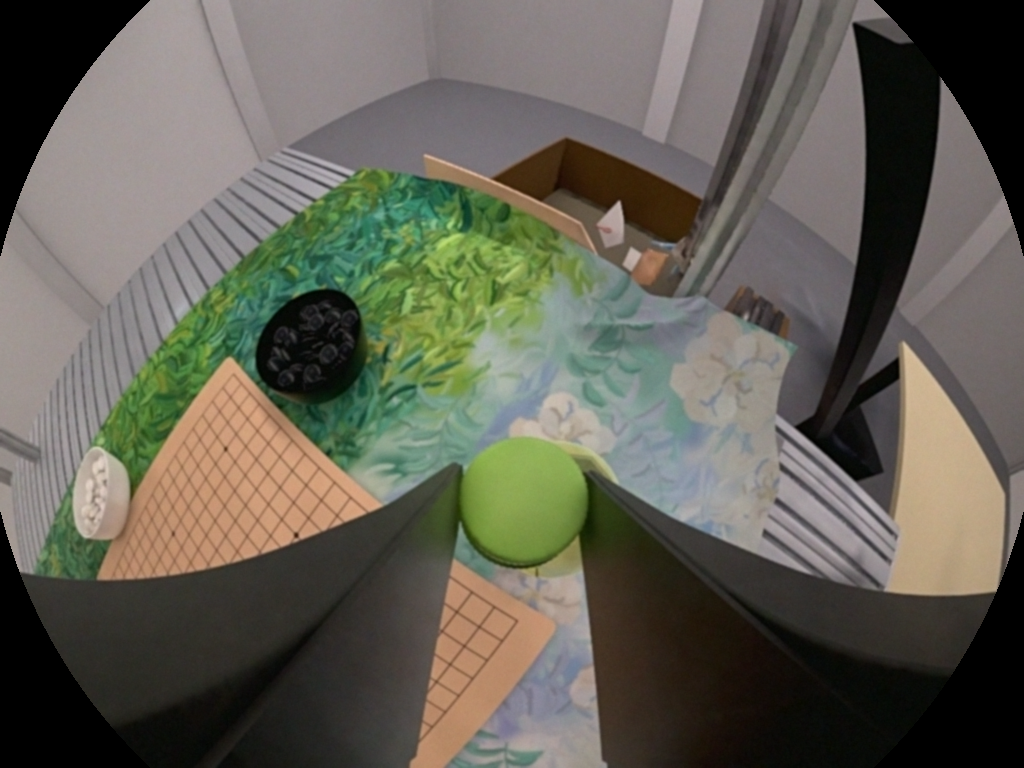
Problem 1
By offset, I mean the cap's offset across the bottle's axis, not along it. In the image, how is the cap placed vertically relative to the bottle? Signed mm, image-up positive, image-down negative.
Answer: -7.5 mm
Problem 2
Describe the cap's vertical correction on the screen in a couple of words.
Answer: Move it up
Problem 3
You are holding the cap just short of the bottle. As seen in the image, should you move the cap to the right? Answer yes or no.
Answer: Yes
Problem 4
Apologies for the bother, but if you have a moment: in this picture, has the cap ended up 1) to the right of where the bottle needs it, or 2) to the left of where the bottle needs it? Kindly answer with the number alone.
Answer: 2
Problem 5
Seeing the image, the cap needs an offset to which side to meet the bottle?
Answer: The right
